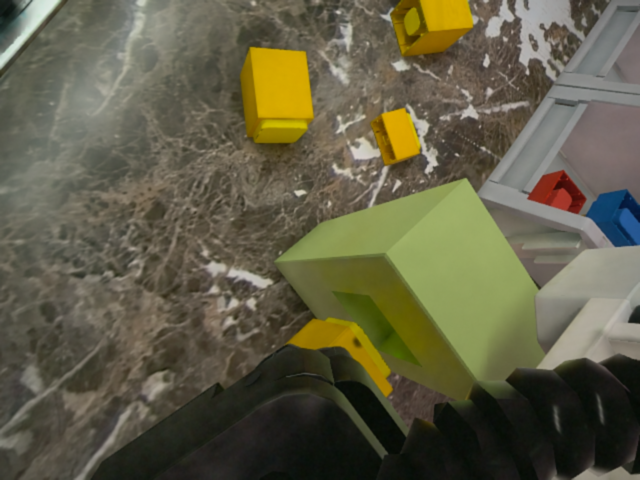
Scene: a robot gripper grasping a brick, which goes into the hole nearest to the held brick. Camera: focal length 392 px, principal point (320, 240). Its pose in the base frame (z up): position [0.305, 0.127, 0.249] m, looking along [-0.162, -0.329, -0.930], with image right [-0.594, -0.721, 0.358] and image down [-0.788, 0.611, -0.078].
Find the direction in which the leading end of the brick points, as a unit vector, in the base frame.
[-0.03, -1.00, -0.07]

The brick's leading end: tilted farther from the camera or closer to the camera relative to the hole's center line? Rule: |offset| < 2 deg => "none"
farther

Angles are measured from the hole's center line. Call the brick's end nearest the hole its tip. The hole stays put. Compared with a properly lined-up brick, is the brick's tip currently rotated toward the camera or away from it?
The tip is rotated 4° away from the camera.

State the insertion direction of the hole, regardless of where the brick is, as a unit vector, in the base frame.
[0.00, -1.00, 0.00]

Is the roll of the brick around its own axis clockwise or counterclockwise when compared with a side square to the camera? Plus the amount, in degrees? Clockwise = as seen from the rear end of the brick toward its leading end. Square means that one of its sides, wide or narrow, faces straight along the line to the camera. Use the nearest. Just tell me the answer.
clockwise, 28 deg

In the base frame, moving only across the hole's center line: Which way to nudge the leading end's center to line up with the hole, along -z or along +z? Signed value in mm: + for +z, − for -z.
0

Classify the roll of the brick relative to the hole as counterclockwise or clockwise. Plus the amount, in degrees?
clockwise, 2 deg

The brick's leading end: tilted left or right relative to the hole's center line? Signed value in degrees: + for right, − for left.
0
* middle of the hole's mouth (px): (373, 325)
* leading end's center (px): (358, 343)
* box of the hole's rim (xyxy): [331, 290, 422, 367]
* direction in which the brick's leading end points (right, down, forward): [0.71, -0.58, 0.40]
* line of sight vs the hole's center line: 74 deg

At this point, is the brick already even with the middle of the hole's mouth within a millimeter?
no
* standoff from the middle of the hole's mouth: 10 mm
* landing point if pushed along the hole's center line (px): (374, 327)
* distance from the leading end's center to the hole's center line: 1 mm
